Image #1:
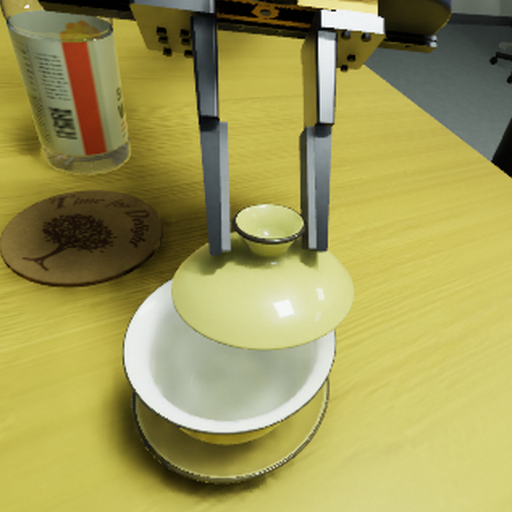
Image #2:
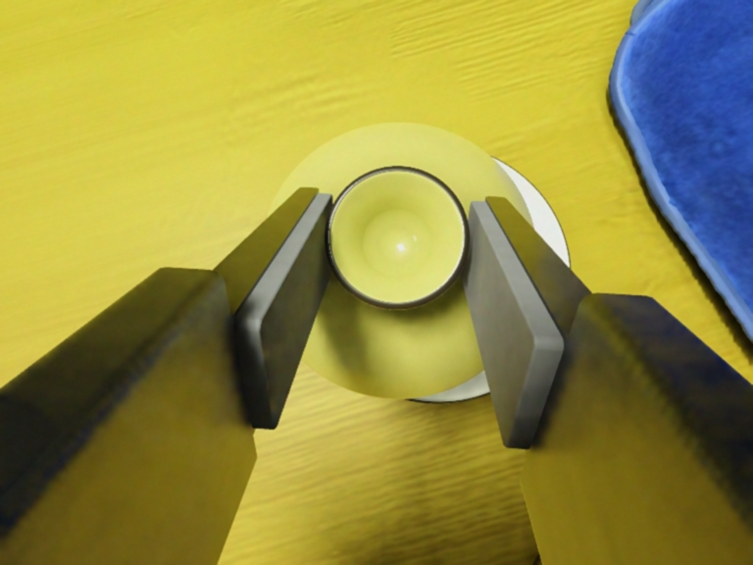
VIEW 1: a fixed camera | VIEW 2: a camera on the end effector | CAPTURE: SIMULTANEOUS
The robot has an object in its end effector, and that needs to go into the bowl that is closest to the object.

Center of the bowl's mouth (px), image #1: (235, 333)
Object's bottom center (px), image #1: (266, 284)
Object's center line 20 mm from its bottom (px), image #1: (268, 246)
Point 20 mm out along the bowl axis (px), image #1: (237, 304)
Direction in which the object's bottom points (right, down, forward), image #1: [-0.15, 0.83, 0.53]
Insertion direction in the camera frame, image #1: [-0.20, 0.74, 0.64]
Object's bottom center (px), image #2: (396, 257)
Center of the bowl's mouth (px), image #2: (433, 264)
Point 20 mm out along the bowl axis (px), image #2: (439, 246)
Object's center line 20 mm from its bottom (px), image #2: (396, 246)
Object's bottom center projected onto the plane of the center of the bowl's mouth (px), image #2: (396, 278)
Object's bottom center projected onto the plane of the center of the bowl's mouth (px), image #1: (262, 322)
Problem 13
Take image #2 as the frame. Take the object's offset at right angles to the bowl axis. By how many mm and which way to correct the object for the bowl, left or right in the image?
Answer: 13 mm right
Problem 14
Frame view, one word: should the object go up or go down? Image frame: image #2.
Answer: up
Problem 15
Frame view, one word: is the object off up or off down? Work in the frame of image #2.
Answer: down
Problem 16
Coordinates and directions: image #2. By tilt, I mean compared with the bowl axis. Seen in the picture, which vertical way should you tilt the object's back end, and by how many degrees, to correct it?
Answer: Up, 8.6°
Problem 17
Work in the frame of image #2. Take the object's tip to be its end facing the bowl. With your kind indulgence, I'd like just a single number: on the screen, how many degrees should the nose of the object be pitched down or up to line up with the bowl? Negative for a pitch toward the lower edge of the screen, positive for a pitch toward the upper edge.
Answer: -8.6°
